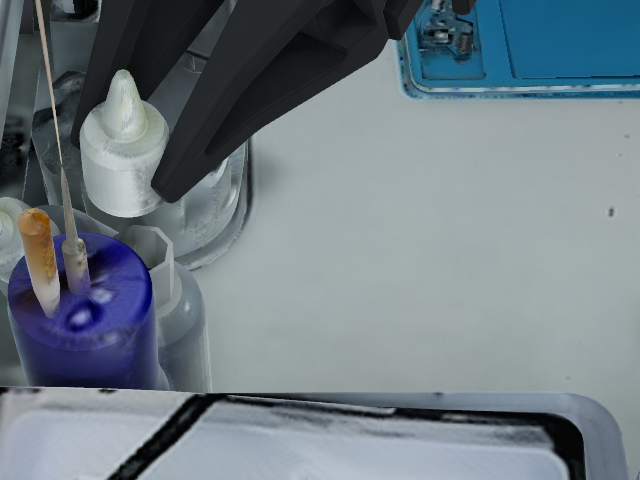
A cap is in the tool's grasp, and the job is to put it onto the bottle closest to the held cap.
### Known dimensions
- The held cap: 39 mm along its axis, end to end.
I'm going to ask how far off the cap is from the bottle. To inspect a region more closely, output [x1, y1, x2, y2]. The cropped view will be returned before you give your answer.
[0, 0, 390, 390]
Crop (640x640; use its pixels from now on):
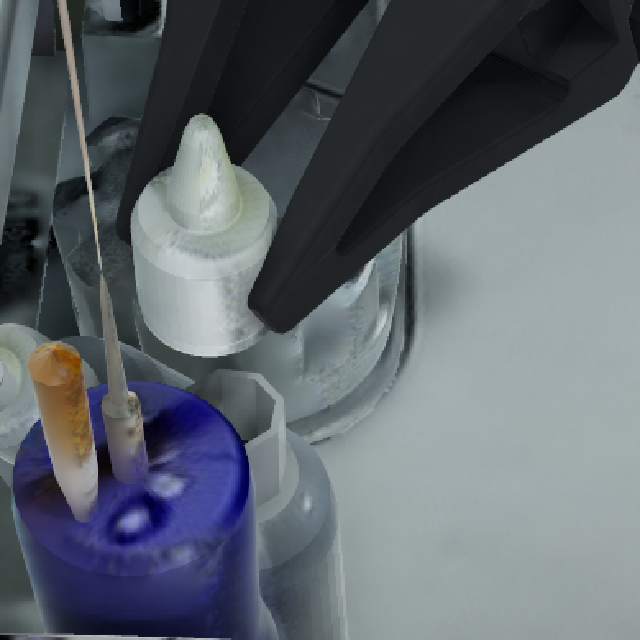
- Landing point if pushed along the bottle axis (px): (218, 424)
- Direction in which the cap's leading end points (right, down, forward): [-0.07, 0.61, 0.79]

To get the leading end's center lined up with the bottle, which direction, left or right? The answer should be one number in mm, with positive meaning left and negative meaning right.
-2.4

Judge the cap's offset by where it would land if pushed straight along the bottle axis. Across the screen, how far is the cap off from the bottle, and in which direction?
2.4 mm to the left
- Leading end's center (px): (211, 300)

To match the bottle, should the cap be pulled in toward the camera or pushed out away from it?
Pushed out

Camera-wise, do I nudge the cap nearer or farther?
farther
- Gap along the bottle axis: 33.2 mm
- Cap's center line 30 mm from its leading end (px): (205, 170)

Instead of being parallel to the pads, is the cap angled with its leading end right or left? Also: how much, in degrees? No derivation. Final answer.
Right, 1 degree
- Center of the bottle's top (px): (231, 410)

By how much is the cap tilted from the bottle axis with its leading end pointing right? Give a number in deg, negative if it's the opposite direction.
-1

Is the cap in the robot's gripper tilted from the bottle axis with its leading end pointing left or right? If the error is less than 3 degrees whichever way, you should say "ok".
ok
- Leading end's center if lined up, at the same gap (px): (225, 285)
